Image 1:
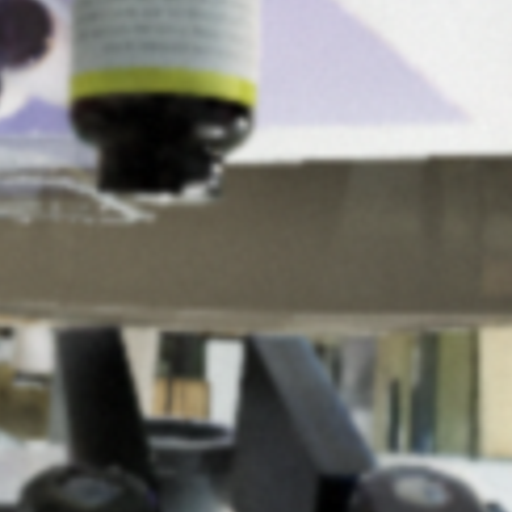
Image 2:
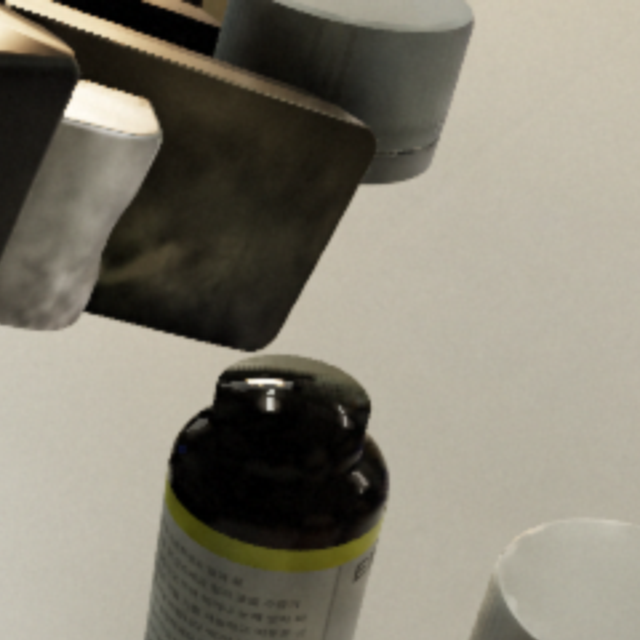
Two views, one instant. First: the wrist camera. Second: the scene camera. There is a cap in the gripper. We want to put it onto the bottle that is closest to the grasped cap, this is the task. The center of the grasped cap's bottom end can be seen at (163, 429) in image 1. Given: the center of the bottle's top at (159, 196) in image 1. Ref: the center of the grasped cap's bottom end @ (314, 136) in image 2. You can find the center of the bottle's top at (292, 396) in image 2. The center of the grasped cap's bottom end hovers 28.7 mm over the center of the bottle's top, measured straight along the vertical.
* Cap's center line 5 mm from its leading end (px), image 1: (160, 469)
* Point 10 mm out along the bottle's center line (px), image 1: (156, 276)
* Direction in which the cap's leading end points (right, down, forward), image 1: [0.05, -1.00, 0.00]
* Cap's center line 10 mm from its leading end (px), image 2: (344, 30)
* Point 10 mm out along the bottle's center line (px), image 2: (308, 313)
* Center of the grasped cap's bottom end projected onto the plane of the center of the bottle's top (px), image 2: (268, 392)
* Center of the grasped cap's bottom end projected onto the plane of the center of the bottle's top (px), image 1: (173, 195)
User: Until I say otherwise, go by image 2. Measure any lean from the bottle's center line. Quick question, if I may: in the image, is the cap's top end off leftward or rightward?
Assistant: It is off 5.0° rightward.
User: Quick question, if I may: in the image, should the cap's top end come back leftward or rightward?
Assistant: It should come back 5.0° leftward.
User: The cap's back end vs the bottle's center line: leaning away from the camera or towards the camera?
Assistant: Away
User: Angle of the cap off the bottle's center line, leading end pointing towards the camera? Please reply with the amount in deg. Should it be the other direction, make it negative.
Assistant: +4.1
